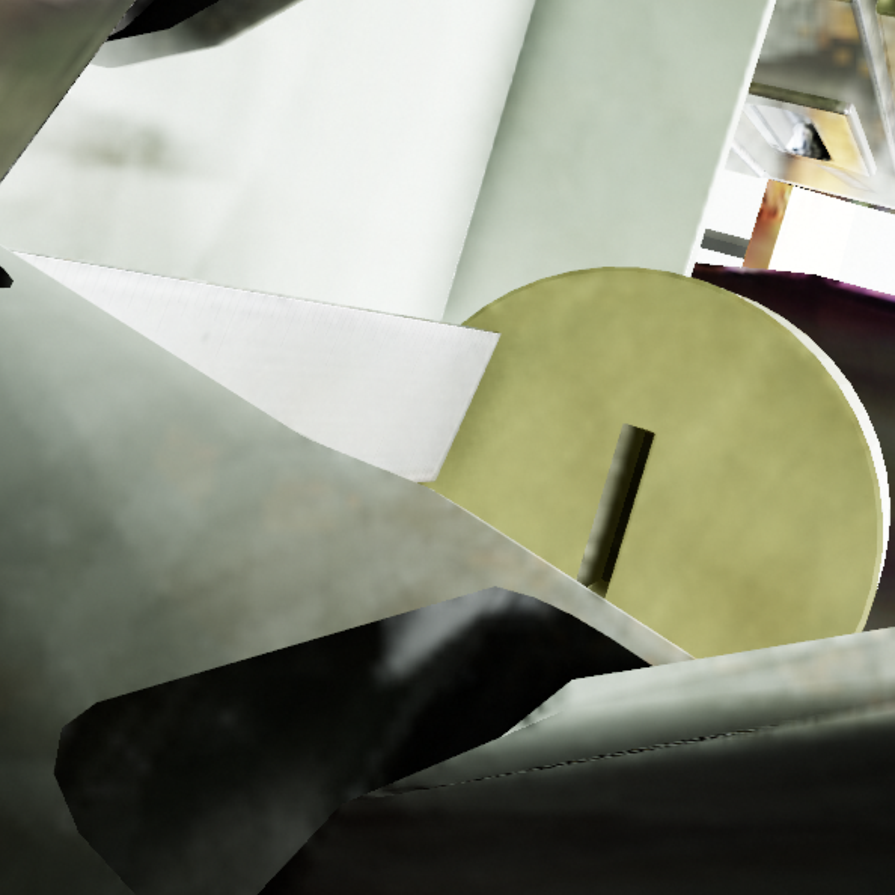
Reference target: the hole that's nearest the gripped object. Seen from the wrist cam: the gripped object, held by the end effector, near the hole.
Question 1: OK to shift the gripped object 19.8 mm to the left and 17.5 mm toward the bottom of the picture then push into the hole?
No. That move goes the wrong way. Tilt the gripped object's tail end 6 degrees to the right and 2 degrees toward the bottom of the picture, pivoting on its leading end. Turn it 8 degrees anticlockwise, as seen from its tail end. Move the gripped object 19.8 mm to the right and 17.5 mm toward the bottom of the picture. Then push it straight in.

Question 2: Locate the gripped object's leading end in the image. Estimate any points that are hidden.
(465, 406)

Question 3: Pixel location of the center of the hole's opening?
(612, 516)

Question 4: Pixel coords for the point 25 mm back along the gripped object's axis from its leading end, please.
(396, 403)

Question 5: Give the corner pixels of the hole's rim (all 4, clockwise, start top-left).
(623, 422), (655, 432), (601, 610), (570, 598)

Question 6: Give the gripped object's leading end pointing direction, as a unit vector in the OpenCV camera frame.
[0.50, 0.07, 0.86]

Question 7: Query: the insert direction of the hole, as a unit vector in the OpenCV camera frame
[0.41, 0.03, 0.91]

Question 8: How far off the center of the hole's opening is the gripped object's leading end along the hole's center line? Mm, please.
Hard to tell from nearly end-on: about 2 to 27 mm. A look from the side would help.

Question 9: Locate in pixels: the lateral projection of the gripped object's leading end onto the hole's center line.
(593, 524)

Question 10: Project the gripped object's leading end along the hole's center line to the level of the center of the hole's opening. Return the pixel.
(490, 404)
